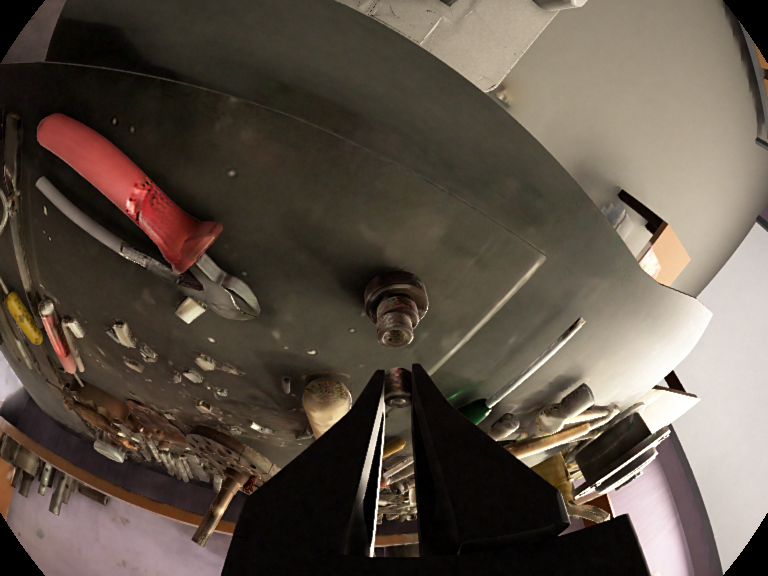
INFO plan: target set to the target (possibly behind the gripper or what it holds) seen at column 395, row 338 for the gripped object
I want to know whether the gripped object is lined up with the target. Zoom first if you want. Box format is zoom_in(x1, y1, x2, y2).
zoom_in(340, 270, 470, 400)
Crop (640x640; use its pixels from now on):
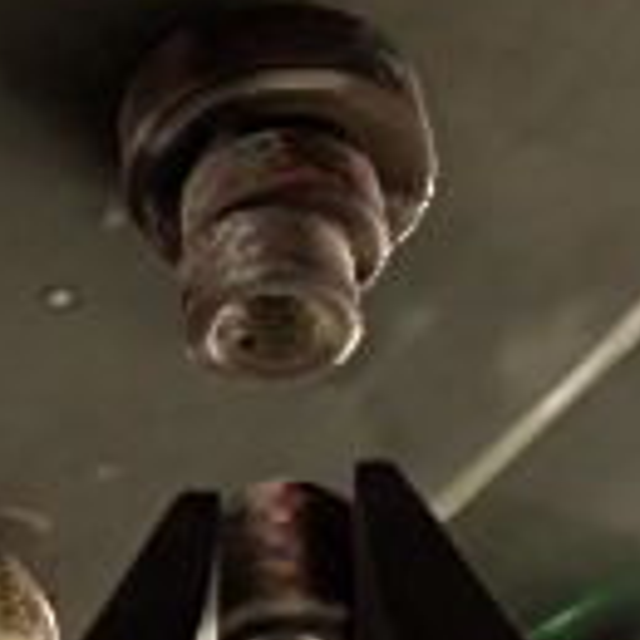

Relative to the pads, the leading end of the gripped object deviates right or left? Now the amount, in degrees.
0°

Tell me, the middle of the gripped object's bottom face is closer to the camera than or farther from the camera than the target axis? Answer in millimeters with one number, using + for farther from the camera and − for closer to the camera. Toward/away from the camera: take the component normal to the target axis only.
-1.9

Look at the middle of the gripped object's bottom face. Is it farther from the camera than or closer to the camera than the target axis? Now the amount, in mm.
1.9 mm closer
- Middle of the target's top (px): [273, 337]
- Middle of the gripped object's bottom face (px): [286, 514]
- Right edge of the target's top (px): [363, 325]
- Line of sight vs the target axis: 50°
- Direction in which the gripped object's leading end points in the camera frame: [0.02, -0.66, 0.75]
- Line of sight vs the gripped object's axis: 57°
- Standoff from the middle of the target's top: 19.9 mm
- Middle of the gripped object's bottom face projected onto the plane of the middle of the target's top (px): [263, 324]
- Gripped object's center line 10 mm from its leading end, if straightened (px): [299, 623]
